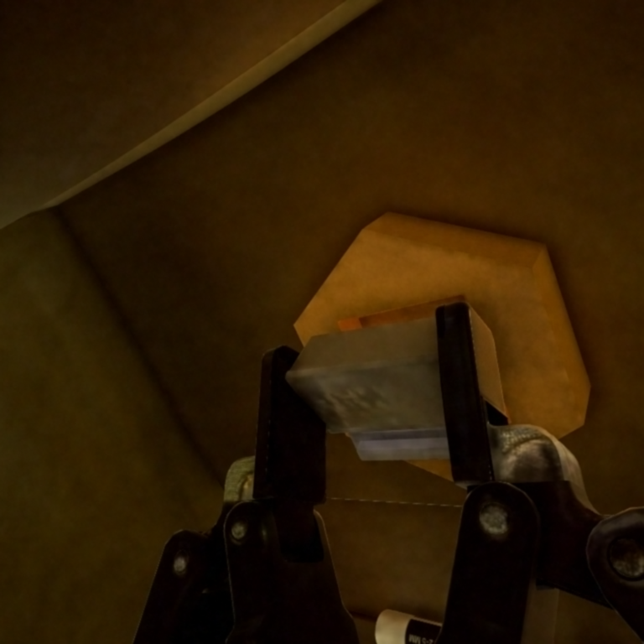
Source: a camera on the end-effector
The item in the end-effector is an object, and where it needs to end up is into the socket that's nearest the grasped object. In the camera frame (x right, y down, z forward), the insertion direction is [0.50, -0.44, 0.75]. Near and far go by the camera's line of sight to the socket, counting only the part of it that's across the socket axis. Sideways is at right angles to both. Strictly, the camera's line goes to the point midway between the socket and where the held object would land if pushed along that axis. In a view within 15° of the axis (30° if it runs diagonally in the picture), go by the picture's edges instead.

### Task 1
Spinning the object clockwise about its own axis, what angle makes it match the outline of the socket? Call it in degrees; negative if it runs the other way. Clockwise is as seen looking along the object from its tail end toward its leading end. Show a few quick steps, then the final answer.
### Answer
Across its leading end, its midline runs from [336, 392] to [482, 378]
Matched to the socket, that would run from [339, 398] to [479, 371]
So it's rolled about 6° clockwise
So: -6
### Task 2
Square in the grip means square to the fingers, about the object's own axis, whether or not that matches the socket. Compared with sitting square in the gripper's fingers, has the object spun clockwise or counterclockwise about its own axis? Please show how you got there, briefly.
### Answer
Across its leading end, its midline runs from [336, 392] to [482, 378]
Square in the fingers, that would run from [339, 397] to [480, 372]
So it's rolled about 6° clockwise
So: clockwise
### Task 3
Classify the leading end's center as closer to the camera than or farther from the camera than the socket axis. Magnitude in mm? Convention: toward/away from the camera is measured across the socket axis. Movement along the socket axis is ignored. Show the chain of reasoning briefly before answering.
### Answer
Leading end at [404, 386], socket at [419, 369]
Gap along the axis ≈ 16.8 mm
Pushed straight in, it lands at [425, 356]
Its miss has a component of 13.7 px closer to the camera
Scale that way ≈ 2.57 px/mm
Offset = 13.7 / 2.57 = 5.3 mm
So: 5.3 mm closer
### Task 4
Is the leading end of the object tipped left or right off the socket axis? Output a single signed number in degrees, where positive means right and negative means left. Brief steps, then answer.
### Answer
Leading end at [404, 386]
10 mm back along its center line: [396, 410]
If it were straight, that would be at [389, 406]
The difference has a component of 7.5 px right
At about 3.86 px/mm, that's 7.5 / 3.86 = 1.9 mm
Its tail end leans asin(1.9 / 10) = 11° that way, so its leading end points left
So: -11
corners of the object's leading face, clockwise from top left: [310, 335], [462, 310], [500, 438], [360, 443]
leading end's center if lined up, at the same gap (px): [399, 399]
